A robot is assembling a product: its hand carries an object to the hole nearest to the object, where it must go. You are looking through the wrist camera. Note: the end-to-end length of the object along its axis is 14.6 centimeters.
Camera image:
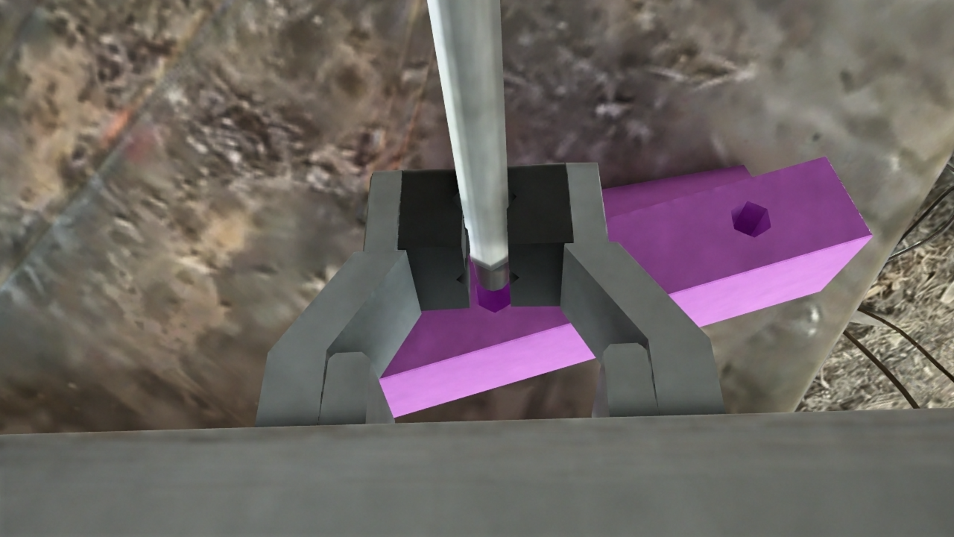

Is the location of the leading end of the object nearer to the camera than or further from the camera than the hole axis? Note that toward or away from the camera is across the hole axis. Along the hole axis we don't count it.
nearer
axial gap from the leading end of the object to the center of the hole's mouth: 26.6 mm
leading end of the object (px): [493, 277]
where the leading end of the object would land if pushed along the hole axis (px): [498, 323]
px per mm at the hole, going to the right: 4.2
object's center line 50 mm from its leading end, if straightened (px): [478, 130]
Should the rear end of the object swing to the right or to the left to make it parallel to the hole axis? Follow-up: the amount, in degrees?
0°
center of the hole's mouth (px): [494, 293]
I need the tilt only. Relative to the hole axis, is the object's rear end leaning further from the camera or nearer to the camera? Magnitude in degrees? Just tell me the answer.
nearer, 1°
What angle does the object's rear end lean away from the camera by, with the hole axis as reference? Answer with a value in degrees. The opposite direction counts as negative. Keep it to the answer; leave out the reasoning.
-1
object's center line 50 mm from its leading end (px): [479, 138]
